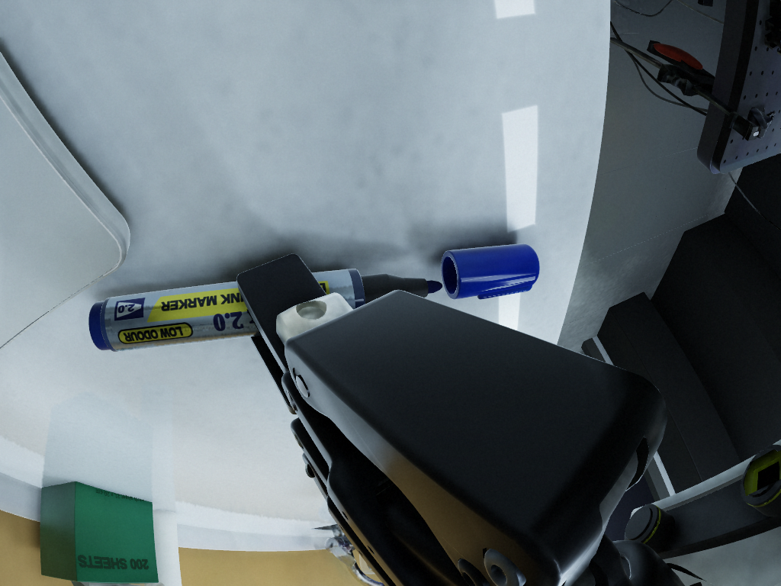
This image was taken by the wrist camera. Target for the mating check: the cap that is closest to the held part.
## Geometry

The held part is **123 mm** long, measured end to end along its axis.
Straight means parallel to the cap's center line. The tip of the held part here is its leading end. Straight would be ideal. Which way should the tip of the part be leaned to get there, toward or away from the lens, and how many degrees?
Toward the lens, 5°
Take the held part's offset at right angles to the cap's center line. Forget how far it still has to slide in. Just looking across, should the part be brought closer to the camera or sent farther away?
closer
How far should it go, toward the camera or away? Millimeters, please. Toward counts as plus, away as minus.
+1.9 mm
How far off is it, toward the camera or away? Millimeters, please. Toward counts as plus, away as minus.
-1.9 mm
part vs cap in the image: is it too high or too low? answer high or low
low
